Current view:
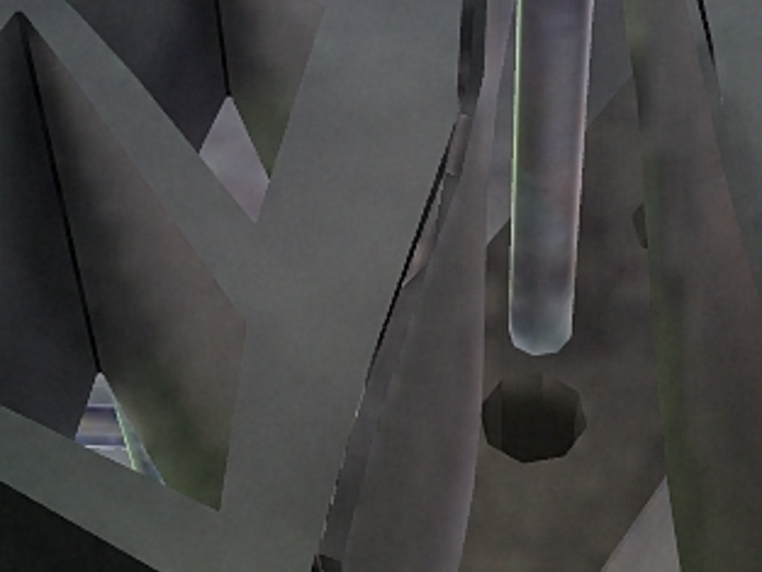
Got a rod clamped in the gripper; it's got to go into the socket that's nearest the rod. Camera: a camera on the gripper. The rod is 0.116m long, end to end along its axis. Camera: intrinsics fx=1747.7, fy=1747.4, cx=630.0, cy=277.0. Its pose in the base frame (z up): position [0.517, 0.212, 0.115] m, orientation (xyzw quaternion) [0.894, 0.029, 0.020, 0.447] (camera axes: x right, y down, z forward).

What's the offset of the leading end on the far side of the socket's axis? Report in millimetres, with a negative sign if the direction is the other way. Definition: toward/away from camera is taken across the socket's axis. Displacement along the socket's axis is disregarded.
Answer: +7

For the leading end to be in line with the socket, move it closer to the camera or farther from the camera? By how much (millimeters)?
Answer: 7 mm closer

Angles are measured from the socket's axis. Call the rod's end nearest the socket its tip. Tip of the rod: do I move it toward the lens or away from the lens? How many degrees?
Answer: Away from the lens, 6.6°

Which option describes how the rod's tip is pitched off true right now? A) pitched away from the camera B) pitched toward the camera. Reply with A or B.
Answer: B
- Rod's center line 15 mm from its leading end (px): (546,189)

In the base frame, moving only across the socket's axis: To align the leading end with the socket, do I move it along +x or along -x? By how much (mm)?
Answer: 0 mm
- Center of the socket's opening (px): (532,417)

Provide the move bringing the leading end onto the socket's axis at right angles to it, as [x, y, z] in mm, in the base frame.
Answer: [-0.3, 0.0, 6.8]
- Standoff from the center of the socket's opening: 1 mm
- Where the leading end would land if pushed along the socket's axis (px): (539,341)
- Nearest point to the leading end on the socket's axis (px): (533,407)
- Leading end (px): (539,332)

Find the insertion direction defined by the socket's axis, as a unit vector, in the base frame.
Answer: [0.00, -1.00, 0.00]

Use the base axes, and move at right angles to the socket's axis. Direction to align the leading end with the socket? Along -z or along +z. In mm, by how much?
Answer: 7 mm +z
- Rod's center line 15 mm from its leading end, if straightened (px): (545,207)
